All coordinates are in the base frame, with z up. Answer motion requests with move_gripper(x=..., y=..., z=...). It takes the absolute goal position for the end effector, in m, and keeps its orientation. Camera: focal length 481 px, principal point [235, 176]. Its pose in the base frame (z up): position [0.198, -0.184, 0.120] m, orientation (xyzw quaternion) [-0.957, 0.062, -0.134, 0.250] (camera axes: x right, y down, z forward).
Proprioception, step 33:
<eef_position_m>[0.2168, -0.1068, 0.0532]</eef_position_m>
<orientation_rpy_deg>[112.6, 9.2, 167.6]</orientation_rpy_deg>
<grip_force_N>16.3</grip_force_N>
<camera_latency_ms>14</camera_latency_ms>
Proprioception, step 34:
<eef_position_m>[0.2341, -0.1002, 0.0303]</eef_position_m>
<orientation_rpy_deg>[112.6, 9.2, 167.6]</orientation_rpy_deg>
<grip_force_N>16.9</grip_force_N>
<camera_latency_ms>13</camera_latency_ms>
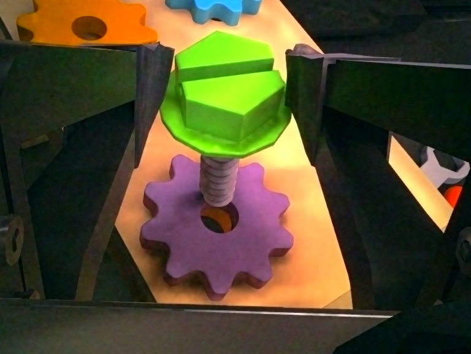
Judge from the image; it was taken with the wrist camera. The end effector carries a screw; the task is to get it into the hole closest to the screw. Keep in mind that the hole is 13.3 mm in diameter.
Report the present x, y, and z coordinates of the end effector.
[0.2341, -0.1002, 0.0303]
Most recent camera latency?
13 ms
